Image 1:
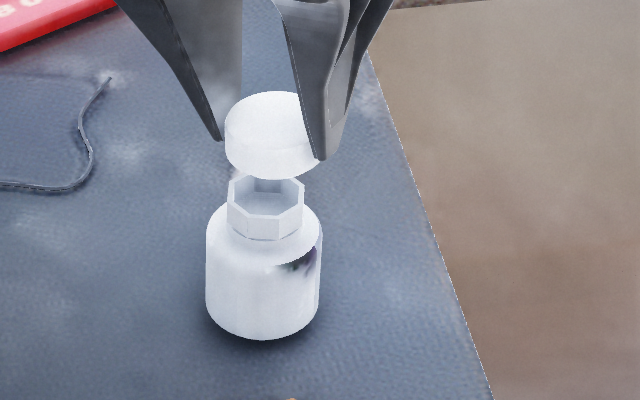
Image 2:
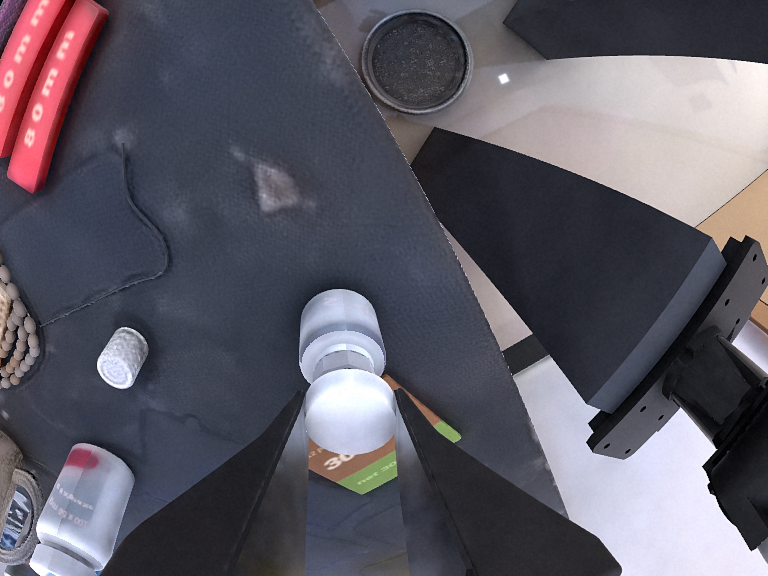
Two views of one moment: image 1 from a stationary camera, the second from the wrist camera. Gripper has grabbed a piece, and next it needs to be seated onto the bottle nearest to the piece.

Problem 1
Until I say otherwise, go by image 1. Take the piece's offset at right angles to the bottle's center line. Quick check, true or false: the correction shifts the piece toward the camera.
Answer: True
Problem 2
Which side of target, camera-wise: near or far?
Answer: Far.
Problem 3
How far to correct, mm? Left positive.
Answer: 2.4 mm
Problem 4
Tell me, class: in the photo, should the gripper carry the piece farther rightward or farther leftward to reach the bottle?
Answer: It should carry it farther leftward.
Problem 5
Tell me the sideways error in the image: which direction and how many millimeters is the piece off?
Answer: Right, 2.4 mm
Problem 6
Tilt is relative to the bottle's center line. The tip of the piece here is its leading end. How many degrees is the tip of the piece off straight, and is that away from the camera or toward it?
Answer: 2.9°, toward the camera
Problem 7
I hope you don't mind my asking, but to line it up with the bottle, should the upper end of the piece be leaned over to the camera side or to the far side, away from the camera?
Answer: Camera side
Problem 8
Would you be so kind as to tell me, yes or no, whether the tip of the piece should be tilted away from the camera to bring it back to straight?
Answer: Yes
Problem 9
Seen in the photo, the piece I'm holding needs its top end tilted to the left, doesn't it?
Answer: No
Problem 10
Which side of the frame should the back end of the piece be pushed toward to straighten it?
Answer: Right
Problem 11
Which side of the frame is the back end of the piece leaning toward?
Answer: Left
